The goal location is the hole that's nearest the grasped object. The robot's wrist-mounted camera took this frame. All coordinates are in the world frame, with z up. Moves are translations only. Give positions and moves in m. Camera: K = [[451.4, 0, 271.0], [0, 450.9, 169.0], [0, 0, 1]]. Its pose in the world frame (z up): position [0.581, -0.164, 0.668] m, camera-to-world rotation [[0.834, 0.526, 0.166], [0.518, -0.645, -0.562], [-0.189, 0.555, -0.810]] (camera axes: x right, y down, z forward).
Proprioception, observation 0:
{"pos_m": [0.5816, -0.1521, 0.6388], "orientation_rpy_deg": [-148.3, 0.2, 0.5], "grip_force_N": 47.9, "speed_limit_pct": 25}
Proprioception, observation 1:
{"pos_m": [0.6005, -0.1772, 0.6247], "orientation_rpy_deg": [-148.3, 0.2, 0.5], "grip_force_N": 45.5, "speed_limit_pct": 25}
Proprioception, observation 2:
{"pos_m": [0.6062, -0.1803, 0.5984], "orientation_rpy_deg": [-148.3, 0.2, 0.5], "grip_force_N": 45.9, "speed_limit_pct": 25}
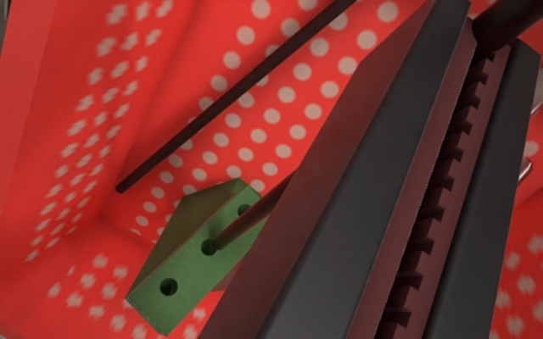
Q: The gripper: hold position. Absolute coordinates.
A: [0.6062, -0.1803, 0.5984]
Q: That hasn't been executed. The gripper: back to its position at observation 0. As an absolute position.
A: [0.5816, -0.1521, 0.6388]
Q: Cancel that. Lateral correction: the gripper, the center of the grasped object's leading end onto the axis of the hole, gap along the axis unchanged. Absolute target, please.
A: [0.6042, -0.1815, 0.6005]
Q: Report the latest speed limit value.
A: 25%
